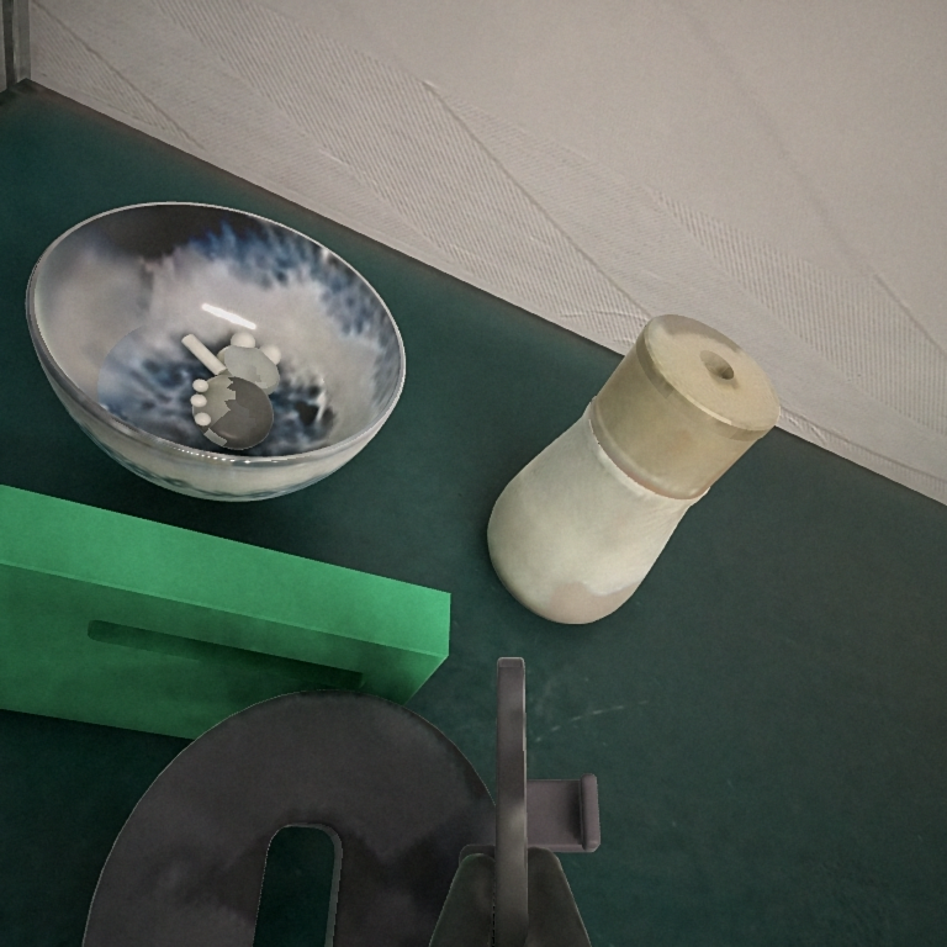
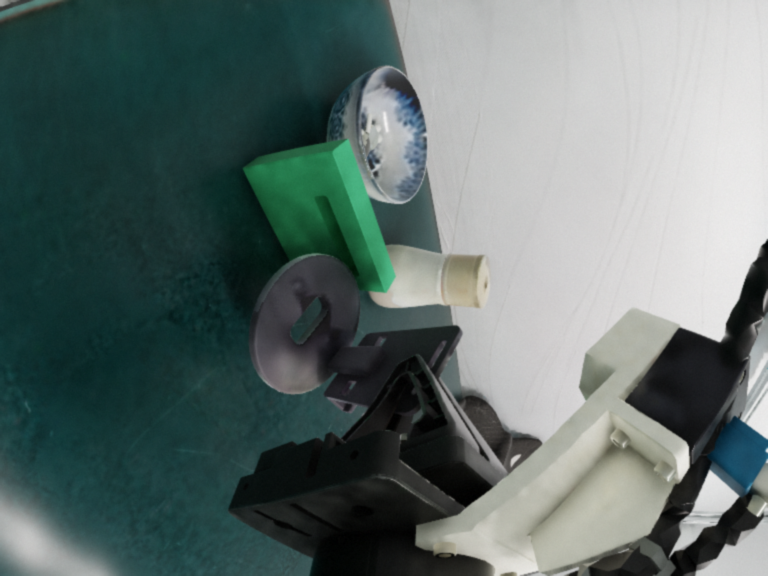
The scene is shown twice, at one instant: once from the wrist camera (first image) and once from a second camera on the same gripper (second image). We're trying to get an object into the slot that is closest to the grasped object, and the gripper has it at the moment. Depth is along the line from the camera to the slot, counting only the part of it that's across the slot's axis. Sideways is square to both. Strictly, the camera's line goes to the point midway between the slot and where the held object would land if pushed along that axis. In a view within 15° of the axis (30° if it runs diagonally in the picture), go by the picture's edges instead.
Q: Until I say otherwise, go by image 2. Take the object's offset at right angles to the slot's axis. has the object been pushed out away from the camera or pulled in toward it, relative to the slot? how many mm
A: pushed out away from the camera, 17.6 mm
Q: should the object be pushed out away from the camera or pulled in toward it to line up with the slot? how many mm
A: pulled in toward the camera, 17.6 mm
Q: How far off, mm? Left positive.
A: -21.4 mm
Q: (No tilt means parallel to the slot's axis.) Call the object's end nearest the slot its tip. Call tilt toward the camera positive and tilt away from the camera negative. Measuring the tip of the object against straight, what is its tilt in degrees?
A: +8°
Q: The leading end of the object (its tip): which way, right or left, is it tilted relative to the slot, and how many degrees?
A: Right, 4°
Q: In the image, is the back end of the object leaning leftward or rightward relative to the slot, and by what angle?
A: Leftward, 4°
